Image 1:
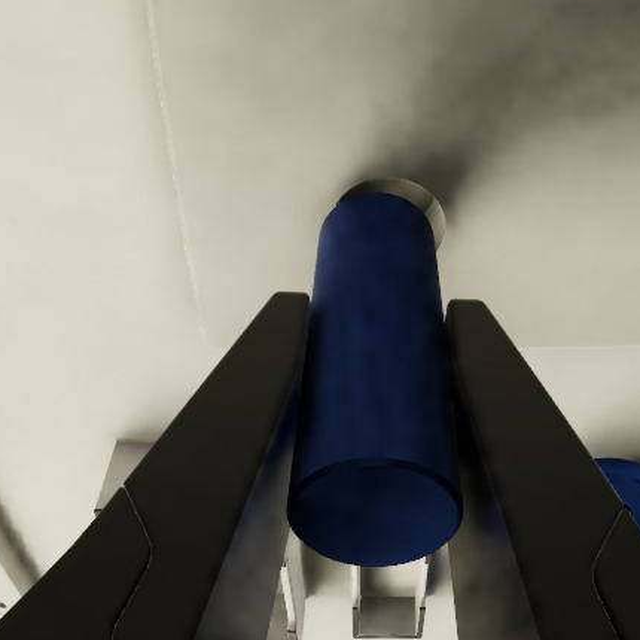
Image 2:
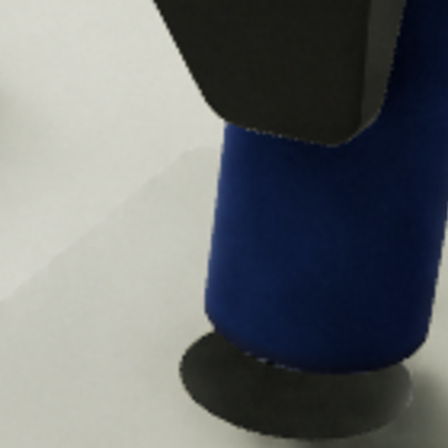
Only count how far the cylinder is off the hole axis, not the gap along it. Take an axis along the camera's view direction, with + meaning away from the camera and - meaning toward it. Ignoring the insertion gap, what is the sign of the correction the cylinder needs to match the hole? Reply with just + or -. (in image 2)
-
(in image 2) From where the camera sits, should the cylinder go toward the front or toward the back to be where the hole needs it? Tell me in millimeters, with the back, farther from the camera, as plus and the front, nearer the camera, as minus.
-1.4 mm
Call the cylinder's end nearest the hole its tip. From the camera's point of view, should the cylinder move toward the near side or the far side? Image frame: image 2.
Toward the near side.
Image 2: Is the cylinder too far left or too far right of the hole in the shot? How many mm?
Right, 1.0 mm
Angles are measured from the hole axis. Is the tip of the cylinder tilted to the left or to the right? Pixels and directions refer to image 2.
The tip is tilted to the left.
